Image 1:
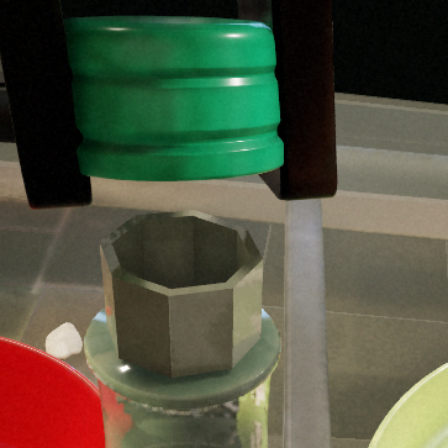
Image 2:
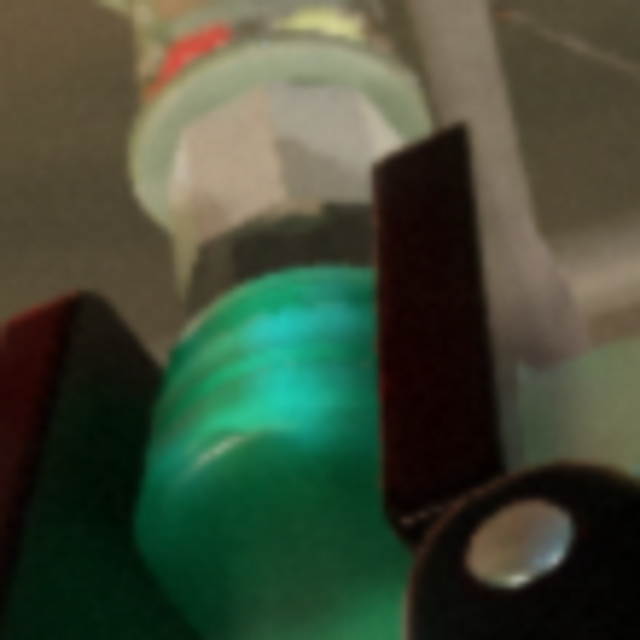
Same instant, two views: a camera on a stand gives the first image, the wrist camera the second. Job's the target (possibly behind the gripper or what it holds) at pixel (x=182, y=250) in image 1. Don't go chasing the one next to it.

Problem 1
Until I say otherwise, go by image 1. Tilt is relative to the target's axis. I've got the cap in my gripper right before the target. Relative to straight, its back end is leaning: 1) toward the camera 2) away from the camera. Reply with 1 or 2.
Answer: 2
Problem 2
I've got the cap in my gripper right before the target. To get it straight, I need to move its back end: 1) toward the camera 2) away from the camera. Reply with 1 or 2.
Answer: 1
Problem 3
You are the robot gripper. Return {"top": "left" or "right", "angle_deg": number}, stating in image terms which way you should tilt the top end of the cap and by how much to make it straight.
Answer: {"top": "right", "angle_deg": 4}
